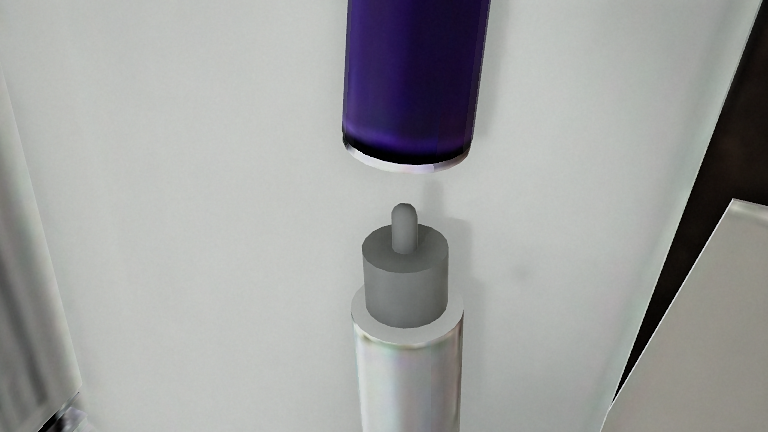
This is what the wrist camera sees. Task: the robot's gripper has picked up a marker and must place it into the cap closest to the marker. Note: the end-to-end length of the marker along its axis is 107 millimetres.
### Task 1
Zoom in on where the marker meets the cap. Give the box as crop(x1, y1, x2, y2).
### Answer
crop(220, 2, 650, 432)
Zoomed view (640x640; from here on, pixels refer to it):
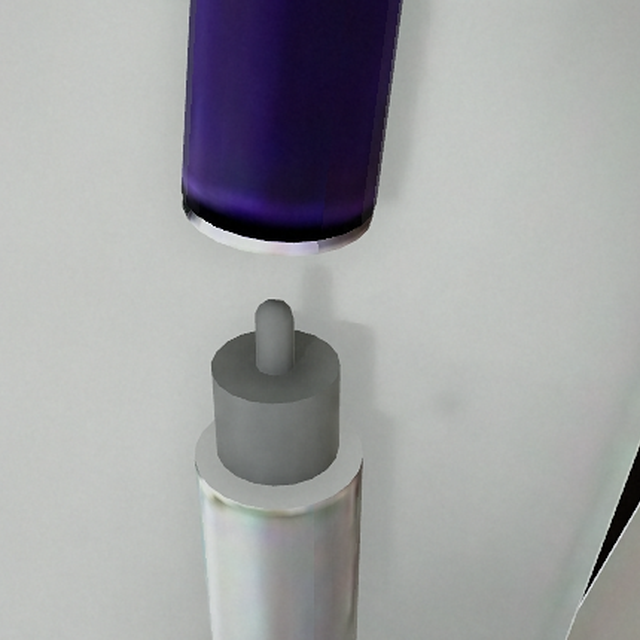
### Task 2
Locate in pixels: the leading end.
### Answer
(273, 301)
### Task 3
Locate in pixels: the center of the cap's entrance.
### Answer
(277, 205)
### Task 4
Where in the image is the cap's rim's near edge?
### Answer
(273, 247)
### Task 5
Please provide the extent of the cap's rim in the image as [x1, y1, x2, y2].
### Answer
[198, 168, 356, 247]
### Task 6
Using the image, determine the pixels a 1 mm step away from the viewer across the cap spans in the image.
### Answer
7.3
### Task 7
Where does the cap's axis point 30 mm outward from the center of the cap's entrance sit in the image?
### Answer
(248, 521)
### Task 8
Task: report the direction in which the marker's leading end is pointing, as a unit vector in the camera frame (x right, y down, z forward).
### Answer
[-0.04, -0.84, -0.54]
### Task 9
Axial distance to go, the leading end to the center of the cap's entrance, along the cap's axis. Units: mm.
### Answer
6.6 mm
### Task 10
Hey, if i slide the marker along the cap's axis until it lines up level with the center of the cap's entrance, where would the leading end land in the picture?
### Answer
(281, 219)
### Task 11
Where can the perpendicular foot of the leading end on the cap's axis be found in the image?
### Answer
(269, 287)
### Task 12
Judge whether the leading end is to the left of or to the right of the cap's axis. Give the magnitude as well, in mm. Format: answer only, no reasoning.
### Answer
0.3 mm right
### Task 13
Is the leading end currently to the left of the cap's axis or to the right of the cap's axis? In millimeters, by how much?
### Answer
0.3 mm right
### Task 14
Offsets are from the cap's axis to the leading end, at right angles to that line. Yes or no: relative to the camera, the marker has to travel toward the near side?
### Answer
No
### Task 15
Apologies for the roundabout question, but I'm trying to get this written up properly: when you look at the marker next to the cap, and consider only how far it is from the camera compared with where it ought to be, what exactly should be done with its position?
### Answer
Move it farther from the camera
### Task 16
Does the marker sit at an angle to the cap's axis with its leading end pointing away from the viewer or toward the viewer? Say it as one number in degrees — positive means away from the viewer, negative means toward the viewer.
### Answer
2
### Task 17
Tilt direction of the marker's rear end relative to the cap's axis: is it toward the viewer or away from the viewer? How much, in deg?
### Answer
2 deg toward
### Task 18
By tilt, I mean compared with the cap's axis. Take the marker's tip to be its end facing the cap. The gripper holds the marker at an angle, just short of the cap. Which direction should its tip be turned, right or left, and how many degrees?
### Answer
Right, 6 degrees
